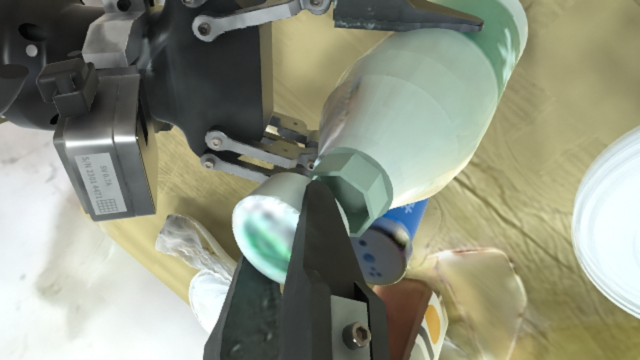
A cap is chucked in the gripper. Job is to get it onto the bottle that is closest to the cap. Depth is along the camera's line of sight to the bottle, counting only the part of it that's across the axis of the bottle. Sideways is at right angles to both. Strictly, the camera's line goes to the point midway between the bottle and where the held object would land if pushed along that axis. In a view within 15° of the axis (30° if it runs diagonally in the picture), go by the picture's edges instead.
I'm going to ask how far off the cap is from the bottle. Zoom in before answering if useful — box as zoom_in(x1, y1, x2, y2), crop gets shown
zoom_in(220, 90, 410, 280)
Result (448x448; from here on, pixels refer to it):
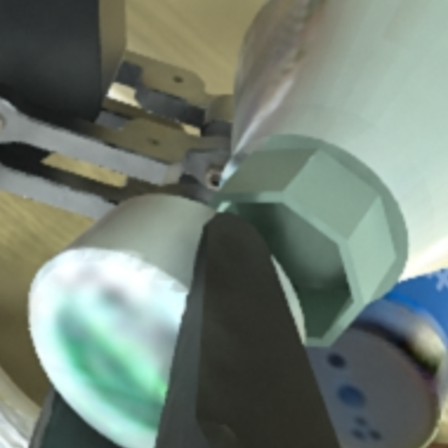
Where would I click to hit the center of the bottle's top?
(272, 271)
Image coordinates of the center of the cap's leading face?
(195, 298)
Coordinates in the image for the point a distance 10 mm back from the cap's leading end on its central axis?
(152, 344)
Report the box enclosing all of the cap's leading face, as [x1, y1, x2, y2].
[93, 191, 307, 397]
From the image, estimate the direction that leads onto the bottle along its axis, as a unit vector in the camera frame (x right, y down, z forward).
[0.44, -0.52, 0.73]
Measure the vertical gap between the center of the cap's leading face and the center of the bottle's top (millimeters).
9.5
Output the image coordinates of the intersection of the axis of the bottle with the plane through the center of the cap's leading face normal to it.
(240, 315)
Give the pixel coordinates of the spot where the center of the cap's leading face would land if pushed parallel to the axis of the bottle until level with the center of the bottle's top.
(229, 256)
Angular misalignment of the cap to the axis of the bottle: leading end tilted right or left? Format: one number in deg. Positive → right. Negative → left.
+3
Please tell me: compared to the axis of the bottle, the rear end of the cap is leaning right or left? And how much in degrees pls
3° left
